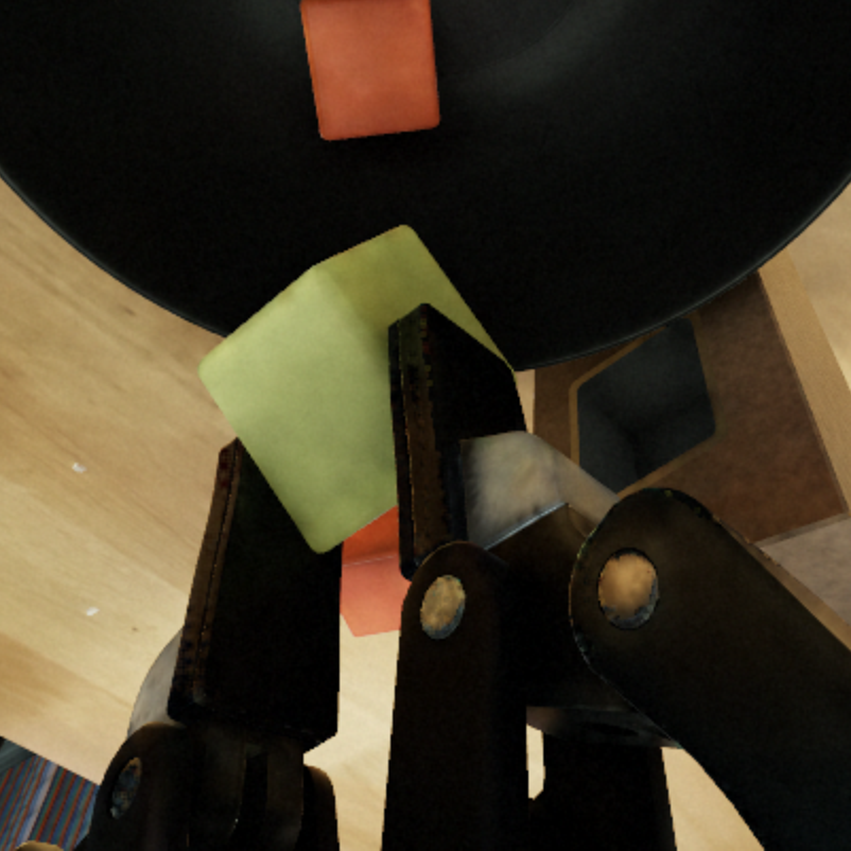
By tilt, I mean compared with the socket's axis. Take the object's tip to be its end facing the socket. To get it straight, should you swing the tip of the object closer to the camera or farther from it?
farther
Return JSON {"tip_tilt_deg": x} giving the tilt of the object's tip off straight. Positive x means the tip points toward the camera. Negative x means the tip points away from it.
{"tip_tilt_deg": 25}
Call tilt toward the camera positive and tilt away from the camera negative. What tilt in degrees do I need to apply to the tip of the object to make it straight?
-25°
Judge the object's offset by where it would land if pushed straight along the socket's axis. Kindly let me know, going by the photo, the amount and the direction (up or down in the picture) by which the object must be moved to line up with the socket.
Up, 31.5 mm
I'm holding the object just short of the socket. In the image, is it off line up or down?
down
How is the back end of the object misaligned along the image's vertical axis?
Tilted up
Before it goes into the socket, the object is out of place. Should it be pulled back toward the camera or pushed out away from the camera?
Pushed out
